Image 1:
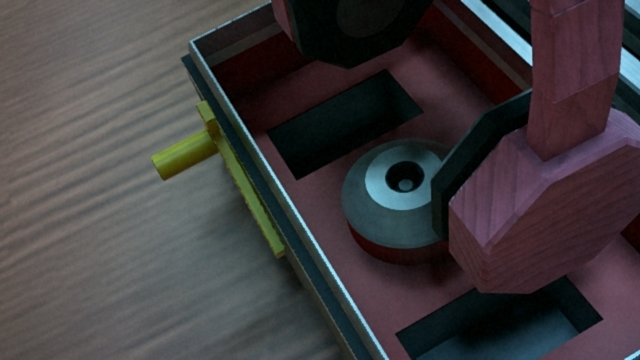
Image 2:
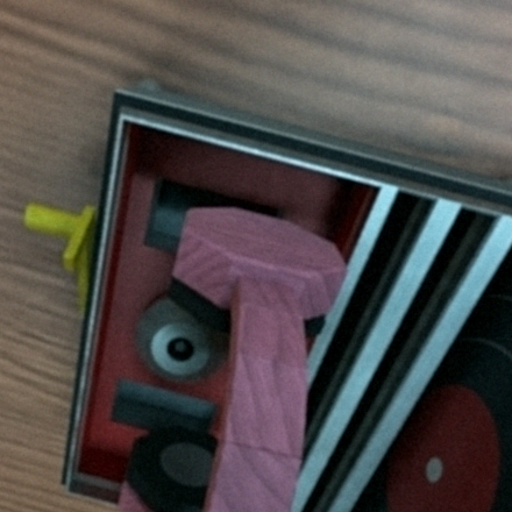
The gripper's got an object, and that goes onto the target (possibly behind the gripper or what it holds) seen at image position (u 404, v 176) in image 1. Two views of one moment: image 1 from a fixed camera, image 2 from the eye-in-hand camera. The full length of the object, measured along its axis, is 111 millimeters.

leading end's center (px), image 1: (435, 129)
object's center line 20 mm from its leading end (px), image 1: (434, 77)
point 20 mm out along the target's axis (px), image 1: (396, 130)
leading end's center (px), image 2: (214, 360)
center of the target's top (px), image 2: (180, 349)
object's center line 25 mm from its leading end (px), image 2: (212, 399)
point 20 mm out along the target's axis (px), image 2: (173, 376)
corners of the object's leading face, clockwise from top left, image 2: (227, 205), (294, 222), (204, 470), (156, 459)
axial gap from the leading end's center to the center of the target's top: 7.7 mm
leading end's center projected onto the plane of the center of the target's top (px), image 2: (215, 350)
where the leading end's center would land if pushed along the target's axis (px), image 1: (437, 146)
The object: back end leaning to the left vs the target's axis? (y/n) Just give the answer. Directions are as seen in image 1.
no
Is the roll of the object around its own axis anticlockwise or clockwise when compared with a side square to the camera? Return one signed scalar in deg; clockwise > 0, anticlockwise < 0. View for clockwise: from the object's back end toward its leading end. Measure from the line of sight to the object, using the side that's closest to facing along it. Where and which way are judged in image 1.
-31
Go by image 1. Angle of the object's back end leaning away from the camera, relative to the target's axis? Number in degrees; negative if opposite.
0
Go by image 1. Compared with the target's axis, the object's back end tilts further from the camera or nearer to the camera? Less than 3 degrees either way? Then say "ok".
ok
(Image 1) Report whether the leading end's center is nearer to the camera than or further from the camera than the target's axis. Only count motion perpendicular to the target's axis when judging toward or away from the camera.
further
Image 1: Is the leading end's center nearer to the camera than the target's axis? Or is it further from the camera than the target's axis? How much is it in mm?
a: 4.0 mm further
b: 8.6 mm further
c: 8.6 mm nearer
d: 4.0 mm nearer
b
